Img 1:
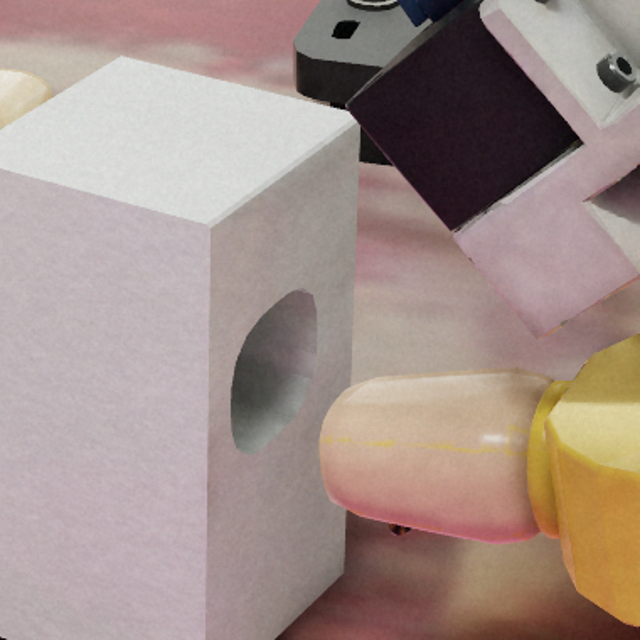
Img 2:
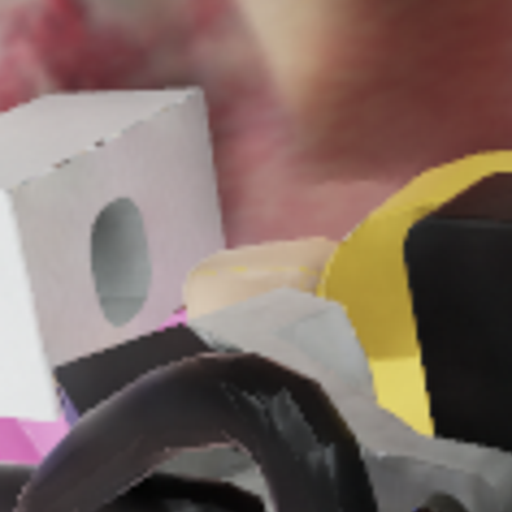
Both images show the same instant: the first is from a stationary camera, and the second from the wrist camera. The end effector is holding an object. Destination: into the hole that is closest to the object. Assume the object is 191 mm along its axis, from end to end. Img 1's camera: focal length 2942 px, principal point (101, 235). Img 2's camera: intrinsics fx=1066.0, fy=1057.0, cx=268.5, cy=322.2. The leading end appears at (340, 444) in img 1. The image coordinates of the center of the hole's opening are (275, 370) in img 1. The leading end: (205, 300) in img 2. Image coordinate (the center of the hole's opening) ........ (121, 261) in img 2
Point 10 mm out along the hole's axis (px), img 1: (329, 386)
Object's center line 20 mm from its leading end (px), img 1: (458, 452)
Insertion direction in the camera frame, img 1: [-0.84, -0.24, 0.49]
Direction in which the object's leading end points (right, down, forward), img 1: [-0.87, -0.03, 0.49]
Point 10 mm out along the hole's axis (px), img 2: (161, 262)
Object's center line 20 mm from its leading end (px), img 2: (280, 303)
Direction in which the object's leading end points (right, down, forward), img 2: [-0.83, -0.04, 0.56]
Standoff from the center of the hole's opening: 18 mm
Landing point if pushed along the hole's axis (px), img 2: (135, 298)
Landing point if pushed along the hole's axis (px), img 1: (243, 414)

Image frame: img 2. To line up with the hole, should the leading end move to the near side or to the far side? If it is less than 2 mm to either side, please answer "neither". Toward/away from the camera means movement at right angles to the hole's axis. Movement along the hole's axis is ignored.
Near side

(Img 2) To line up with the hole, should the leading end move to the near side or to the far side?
Near side

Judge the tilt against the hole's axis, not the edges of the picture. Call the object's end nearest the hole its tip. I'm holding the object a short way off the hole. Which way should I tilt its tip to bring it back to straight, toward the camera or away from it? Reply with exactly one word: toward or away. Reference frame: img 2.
toward

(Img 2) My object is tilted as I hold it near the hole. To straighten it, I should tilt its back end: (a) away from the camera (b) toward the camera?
a

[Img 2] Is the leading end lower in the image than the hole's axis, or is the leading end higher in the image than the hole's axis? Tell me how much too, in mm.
8 mm lower

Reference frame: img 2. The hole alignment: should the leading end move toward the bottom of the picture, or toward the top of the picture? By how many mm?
8 mm up
